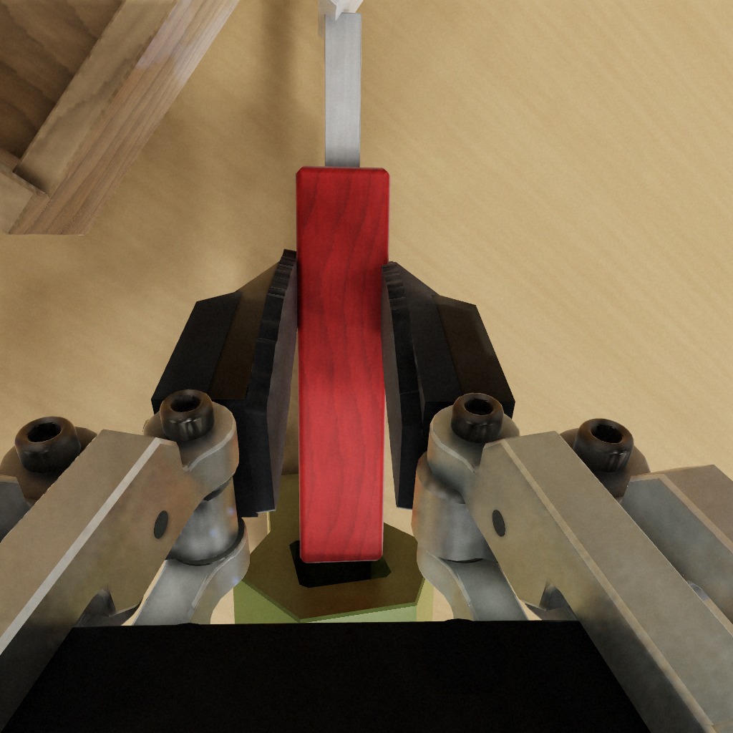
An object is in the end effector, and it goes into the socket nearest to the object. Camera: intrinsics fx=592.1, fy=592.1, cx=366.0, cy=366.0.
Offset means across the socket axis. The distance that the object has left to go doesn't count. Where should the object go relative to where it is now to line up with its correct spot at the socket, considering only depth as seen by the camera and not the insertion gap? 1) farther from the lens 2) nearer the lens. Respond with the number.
2

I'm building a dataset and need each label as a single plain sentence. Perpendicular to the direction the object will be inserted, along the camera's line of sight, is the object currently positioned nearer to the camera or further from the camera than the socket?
It is positioned further from the camera.

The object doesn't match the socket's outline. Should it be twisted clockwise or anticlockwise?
anticlockwise

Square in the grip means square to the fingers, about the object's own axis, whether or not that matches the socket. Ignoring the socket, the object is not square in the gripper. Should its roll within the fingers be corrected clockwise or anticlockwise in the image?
Clockwise

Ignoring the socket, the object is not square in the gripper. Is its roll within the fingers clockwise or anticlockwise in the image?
Anticlockwise

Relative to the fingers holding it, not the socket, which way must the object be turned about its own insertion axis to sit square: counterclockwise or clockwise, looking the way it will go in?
Clockwise
